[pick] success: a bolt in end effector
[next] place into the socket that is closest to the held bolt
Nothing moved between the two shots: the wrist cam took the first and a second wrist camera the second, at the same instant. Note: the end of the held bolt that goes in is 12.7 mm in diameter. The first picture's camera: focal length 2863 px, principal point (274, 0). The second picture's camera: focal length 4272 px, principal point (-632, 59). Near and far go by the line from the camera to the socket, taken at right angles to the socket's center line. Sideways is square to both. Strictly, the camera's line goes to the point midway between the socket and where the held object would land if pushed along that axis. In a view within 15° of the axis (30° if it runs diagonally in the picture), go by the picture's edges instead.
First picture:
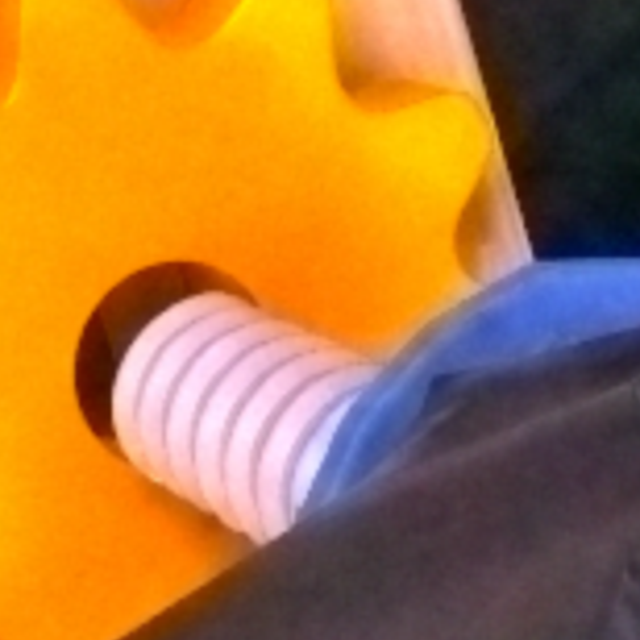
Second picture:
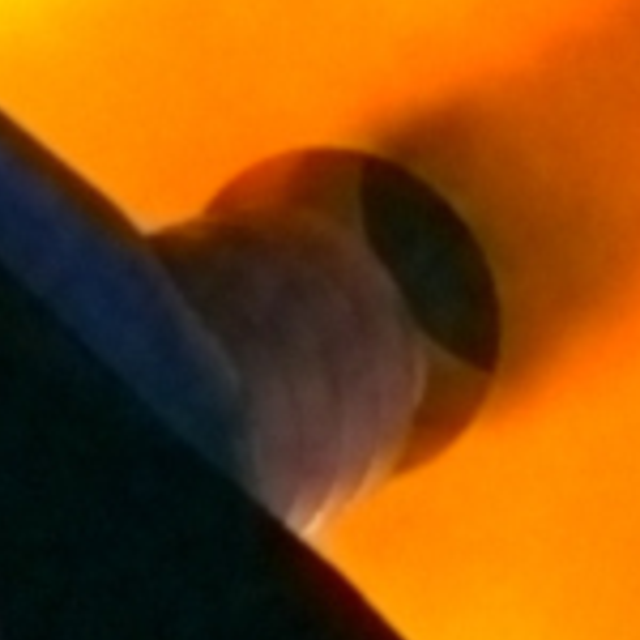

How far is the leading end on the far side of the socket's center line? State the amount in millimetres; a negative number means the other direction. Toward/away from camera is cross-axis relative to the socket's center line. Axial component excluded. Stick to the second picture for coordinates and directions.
+0.2
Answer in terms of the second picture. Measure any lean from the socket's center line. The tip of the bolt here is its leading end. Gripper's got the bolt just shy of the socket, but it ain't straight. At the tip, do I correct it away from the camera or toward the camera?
Toward
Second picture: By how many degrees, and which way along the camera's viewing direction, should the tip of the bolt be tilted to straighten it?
4.0° toward the camera
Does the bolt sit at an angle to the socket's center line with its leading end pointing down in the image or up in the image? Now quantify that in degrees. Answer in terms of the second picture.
Down, 2.2°
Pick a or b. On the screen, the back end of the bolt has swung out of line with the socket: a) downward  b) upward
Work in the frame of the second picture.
b
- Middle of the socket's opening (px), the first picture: (175, 365)
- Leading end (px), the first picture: (192, 375)
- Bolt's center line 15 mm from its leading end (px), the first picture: (299, 431)
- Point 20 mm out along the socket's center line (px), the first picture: (295, 432)
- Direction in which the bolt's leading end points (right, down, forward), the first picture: [-0.44, -0.10, 0.89]
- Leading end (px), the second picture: (296, 337)
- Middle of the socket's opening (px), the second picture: (334, 314)
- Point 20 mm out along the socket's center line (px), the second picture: (120, 427)
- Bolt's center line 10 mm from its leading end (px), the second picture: (200, 376)
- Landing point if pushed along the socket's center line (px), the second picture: (331, 318)
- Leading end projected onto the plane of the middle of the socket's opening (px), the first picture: (172, 364)
